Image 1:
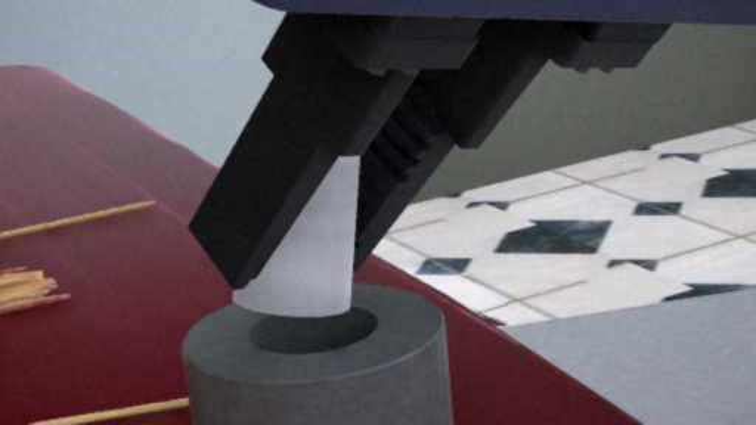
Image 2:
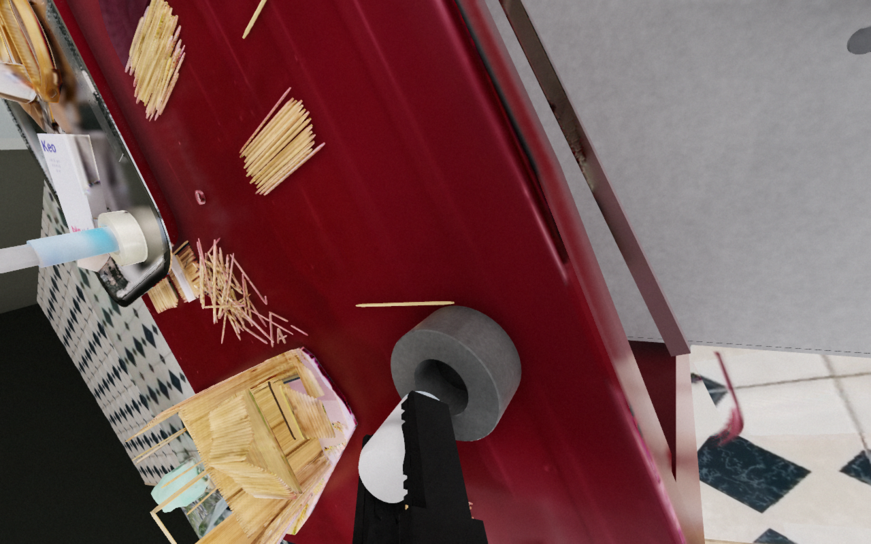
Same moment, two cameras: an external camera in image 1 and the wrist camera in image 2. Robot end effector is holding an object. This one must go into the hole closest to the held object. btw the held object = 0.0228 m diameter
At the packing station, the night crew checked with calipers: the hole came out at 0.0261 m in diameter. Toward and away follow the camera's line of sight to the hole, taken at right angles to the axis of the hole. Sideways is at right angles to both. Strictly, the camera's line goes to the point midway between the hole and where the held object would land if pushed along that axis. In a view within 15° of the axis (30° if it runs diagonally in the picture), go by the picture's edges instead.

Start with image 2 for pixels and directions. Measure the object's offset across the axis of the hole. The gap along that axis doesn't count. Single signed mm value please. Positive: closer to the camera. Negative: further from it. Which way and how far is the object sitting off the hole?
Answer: -8.9
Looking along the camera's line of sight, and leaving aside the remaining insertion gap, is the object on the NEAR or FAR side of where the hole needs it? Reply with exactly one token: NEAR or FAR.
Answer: FAR
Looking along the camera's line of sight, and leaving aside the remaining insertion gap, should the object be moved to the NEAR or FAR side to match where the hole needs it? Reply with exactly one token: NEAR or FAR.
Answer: NEAR
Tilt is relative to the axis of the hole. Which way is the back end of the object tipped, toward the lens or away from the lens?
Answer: Toward the lens
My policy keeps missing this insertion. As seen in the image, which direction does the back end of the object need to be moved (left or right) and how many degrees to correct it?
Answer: Left, 3.8 degrees
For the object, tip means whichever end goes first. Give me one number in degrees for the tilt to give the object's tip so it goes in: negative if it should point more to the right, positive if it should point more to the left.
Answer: -3.8°
